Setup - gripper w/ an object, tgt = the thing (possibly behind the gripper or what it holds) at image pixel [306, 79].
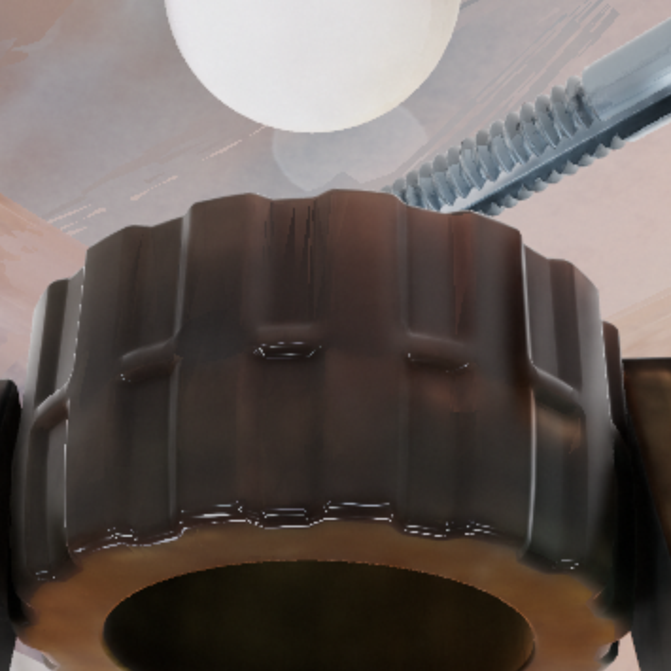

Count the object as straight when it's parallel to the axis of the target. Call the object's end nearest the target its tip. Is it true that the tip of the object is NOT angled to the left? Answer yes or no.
no

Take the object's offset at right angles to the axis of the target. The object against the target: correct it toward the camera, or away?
toward the camera

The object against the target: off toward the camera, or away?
away

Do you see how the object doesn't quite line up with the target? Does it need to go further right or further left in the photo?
It needs to go further left.

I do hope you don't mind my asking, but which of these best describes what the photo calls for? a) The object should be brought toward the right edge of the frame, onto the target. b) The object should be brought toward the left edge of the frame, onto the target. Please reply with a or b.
b

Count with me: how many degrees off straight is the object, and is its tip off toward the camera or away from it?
7 degrees, toward the camera.

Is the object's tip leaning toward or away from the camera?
It's leaning toward the camera.

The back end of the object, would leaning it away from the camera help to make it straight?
No
